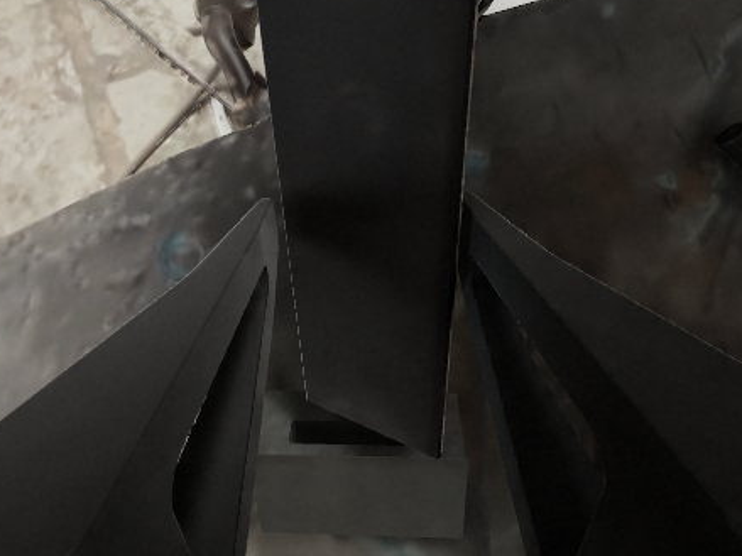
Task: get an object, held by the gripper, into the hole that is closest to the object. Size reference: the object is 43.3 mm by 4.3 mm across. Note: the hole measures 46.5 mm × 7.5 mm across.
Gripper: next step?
Swing the object's tail end 6° away from the camera, pivoting on its leading end. Twist it 21° counterclockwise, as seen from its tail end. Move the object 5 mm left and 12 mm away from the camera. Then guide it straight in.
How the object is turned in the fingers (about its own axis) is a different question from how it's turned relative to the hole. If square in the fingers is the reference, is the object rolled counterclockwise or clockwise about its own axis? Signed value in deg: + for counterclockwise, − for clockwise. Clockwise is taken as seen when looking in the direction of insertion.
-25
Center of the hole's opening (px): [356, 432]
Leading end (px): [371, 422]
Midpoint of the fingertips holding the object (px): [364, 214]
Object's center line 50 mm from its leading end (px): [368, 314]
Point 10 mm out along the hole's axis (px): [355, 413]
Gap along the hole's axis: 23 mm
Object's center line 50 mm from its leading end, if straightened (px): [366, 297]
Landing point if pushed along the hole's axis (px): [373, 471]
